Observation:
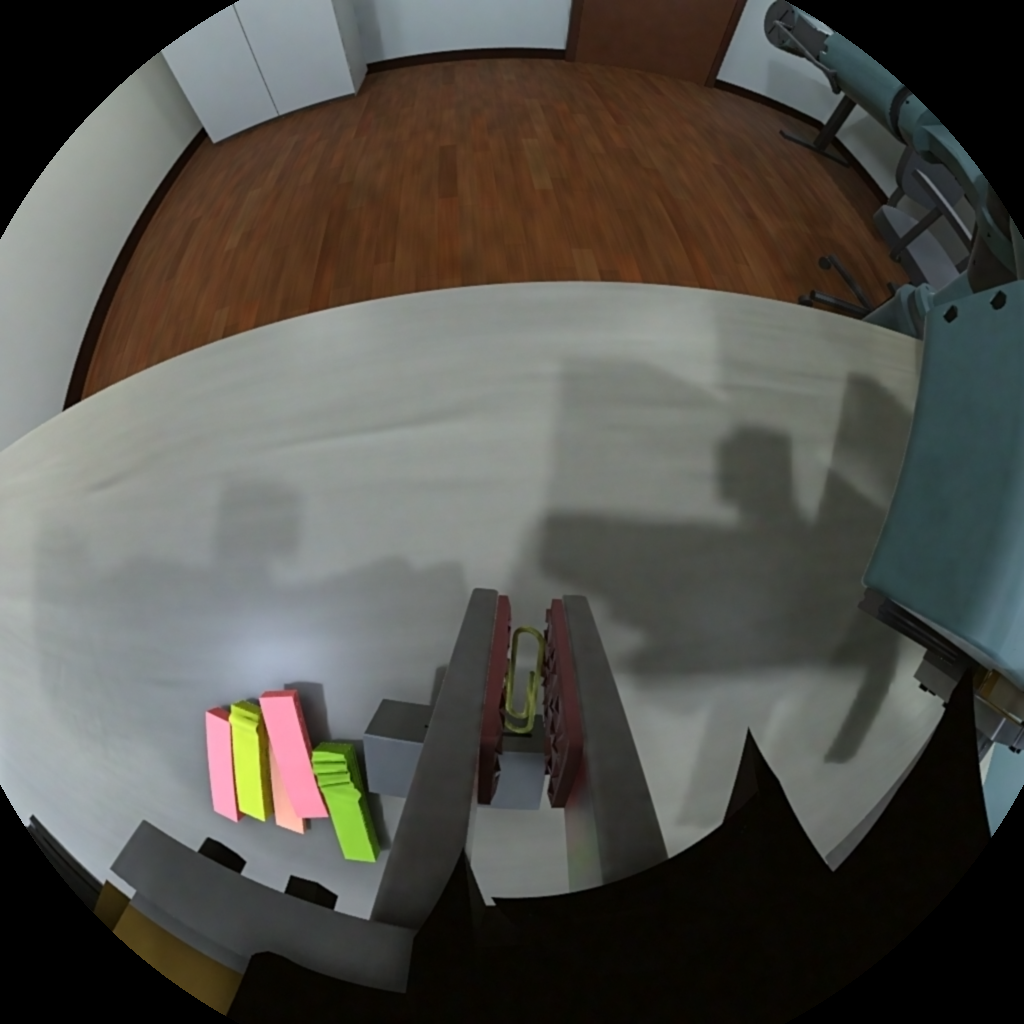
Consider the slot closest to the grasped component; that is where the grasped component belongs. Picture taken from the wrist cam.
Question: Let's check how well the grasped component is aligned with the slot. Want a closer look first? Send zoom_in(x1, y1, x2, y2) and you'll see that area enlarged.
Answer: zoom_in(430, 610, 600, 780)
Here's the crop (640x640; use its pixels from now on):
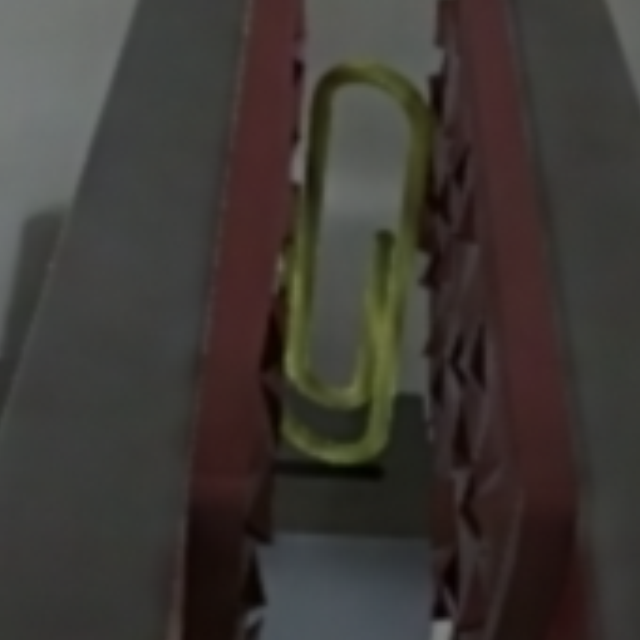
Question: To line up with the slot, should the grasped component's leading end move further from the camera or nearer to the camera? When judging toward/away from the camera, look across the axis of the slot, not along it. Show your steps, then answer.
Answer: Leading end at (320, 454), slot at (317, 469)
Gap along the axis ≈ 2.6 mm
Pushed straight in, it lands at (317, 484)
Its miss has a component of 15.0 px nearer to the camera
Scale that way ≈ 8.39 px/mm
Offset = 15.0 / 8.39 = 1.8 mm
Answer: Further
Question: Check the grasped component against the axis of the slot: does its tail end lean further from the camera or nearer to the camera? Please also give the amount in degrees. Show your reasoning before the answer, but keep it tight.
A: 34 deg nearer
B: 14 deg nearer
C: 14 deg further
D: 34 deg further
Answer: If it were straight, the grasped component would be seen about 54° from end-on
It's seen about 40° from end-on
Its tail end leans 54 - 40 = 14° nearer to the camera, so its leading end points further from the camera
Answer: B
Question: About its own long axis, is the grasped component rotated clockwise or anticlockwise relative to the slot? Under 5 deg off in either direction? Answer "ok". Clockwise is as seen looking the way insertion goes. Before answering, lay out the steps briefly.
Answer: Across its leading end, its midline runs from (278, 437) to (363, 471)
Matched to the slot, that would run from (273, 452) to (367, 456)
So it's rolled about 26° clockwise
Answer: Clockwise
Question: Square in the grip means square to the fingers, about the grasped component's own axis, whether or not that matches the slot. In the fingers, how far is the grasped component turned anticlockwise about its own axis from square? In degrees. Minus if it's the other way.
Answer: -24
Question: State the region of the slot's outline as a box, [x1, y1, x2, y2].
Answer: [248, 458, 386, 480]
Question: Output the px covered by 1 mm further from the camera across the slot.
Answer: 8.3
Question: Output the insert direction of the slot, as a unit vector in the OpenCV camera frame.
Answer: [-0.08, 0.99, 0.08]
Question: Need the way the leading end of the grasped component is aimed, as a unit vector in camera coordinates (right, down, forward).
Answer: [-0.07, 0.94, 0.32]
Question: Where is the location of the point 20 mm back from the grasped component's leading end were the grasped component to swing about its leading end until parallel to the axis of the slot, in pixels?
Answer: (349, 194)
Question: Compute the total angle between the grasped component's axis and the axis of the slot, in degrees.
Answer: 14
